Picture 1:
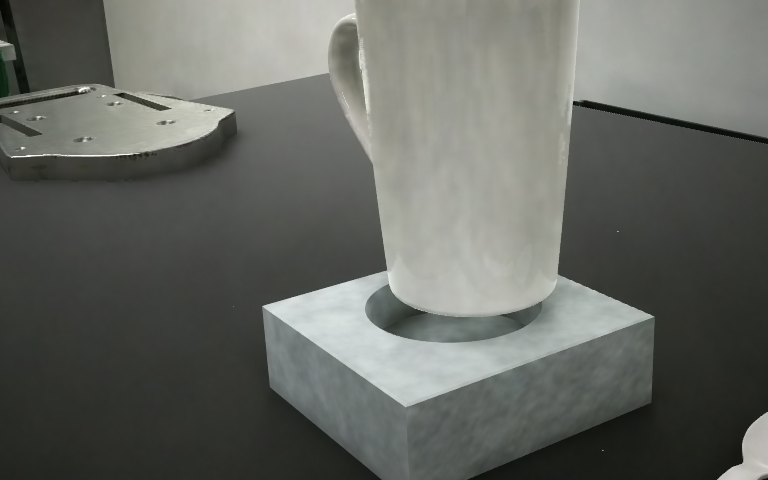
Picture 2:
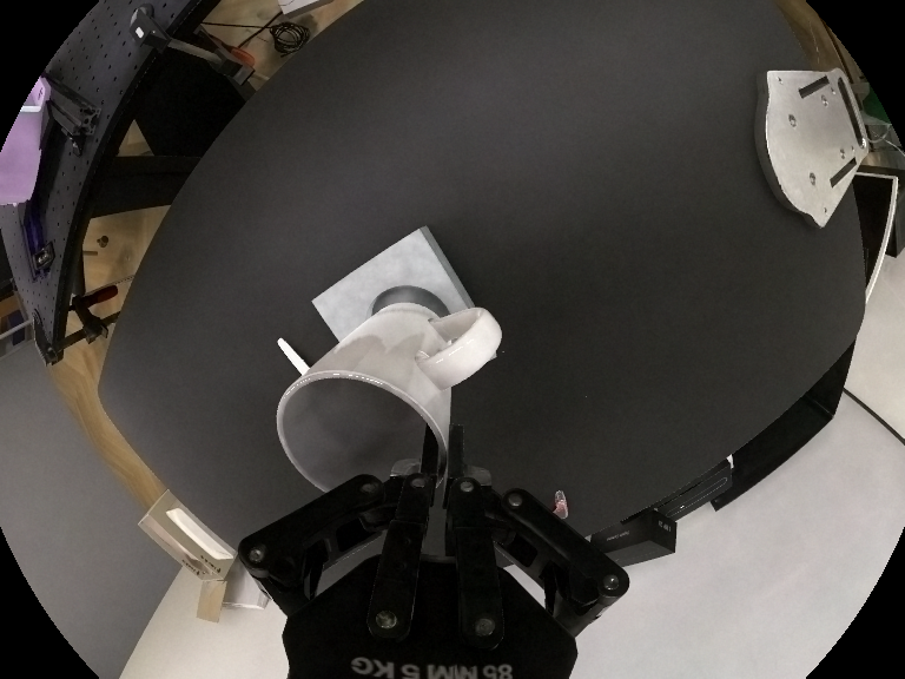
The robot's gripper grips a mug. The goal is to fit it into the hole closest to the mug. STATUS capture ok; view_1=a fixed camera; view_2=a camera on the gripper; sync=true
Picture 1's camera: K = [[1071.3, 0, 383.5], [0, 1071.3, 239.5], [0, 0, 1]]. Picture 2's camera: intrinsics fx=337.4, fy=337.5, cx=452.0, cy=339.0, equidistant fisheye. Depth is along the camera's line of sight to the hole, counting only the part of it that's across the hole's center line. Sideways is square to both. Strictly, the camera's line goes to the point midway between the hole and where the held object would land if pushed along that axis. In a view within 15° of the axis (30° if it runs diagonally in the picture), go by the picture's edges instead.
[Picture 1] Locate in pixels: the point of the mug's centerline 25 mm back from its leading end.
(471, 226)
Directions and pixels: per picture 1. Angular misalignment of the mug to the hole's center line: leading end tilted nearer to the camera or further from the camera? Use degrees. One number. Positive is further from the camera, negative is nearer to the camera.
1
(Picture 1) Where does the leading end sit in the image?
(472, 283)
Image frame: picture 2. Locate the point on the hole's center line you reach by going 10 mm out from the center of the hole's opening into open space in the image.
(405, 334)
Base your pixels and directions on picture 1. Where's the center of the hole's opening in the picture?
(452, 304)
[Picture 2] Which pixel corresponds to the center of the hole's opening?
(408, 329)
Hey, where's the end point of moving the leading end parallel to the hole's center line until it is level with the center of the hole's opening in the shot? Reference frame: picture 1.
(472, 301)
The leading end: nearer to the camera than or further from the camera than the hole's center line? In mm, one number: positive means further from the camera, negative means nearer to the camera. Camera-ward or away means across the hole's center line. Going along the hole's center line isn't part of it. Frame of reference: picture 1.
1.8
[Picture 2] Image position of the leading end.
(408, 343)
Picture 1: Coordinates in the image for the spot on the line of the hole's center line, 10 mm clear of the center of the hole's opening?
(452, 281)
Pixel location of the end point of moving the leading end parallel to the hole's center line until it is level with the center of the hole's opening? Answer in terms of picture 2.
(410, 339)
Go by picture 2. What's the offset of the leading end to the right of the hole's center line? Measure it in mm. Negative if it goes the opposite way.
4.8
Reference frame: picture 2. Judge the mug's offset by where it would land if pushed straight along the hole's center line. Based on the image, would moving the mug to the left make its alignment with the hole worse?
No
